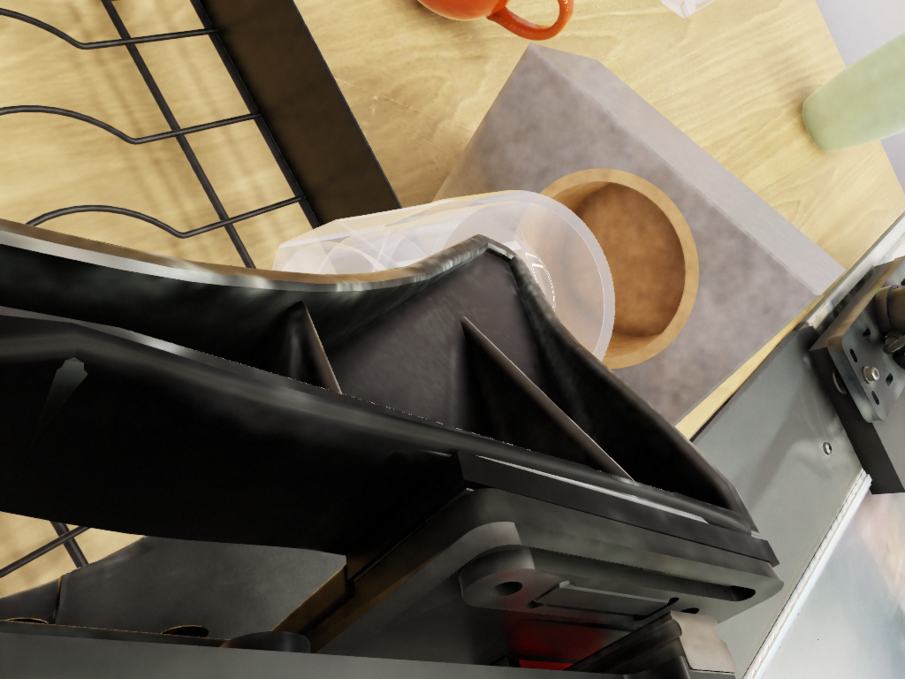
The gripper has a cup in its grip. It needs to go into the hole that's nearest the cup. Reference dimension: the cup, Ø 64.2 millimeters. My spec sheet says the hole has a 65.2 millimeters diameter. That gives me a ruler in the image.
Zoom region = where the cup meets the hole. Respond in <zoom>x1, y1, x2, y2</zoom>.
<zoom>380, 70, 800, 490</zoom>
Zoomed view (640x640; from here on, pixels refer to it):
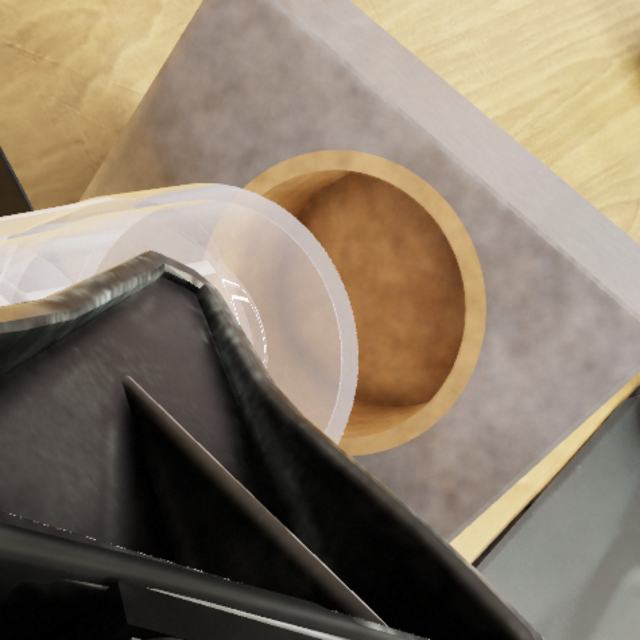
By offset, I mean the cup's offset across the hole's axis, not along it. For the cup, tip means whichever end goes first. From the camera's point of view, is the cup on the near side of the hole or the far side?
The near side.
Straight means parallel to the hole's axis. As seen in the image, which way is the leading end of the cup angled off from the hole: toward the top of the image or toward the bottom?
bottom
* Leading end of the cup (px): (200, 354)
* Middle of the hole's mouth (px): (330, 307)
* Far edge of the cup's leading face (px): (75, 395)
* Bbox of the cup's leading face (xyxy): [69, 184, 358, 518]
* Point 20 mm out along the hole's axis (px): (293, 319)
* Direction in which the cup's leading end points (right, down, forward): [0.58, -0.13, 0.80]
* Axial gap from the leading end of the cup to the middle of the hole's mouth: 66.4 mm
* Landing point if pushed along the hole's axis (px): (341, 307)
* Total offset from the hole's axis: 2.8 mm
